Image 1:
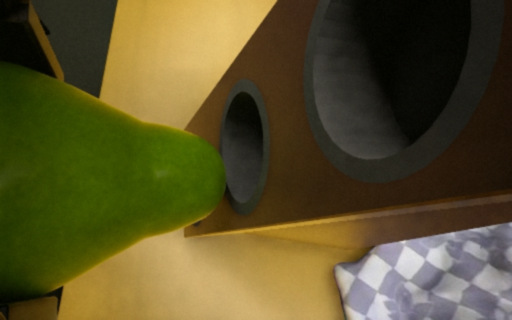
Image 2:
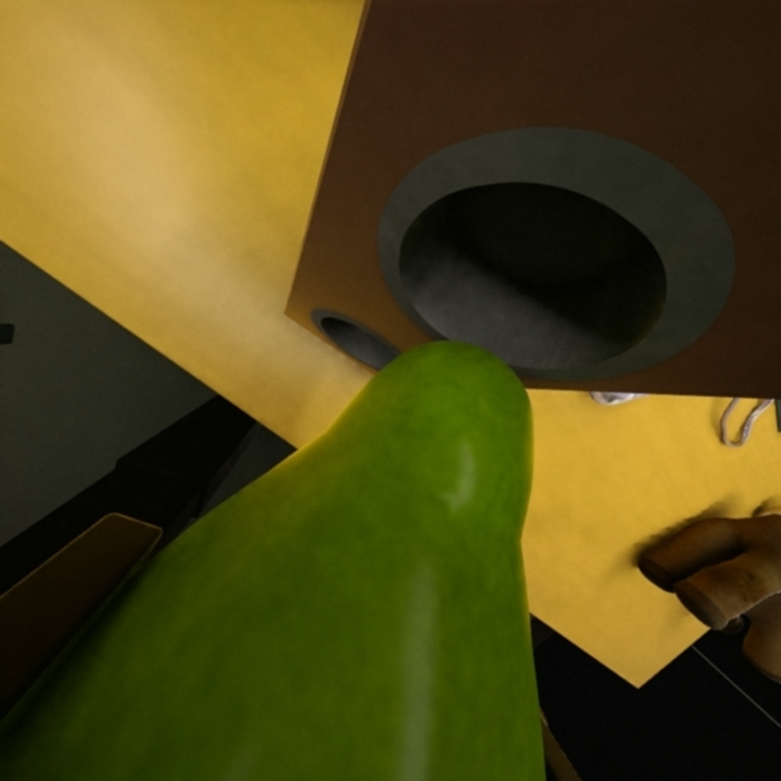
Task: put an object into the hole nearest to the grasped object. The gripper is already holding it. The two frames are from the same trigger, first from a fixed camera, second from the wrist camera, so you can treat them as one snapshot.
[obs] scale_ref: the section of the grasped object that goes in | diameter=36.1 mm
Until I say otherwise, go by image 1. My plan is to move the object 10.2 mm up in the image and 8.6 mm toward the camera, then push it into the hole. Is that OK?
Yes. It's already straight, so go ahead.
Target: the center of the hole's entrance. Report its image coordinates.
[240, 147]
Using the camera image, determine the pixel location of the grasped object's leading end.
[222, 177]
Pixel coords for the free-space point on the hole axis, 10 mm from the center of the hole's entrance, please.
[211, 147]
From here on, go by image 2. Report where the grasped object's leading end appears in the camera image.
[474, 357]
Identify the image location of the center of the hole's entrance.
[500, 306]
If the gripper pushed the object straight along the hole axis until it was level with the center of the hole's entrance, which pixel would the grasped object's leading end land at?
[481, 344]
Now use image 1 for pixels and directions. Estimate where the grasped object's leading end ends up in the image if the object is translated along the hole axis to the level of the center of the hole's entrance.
[231, 177]
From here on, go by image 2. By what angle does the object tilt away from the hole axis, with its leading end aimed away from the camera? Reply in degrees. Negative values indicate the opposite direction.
0
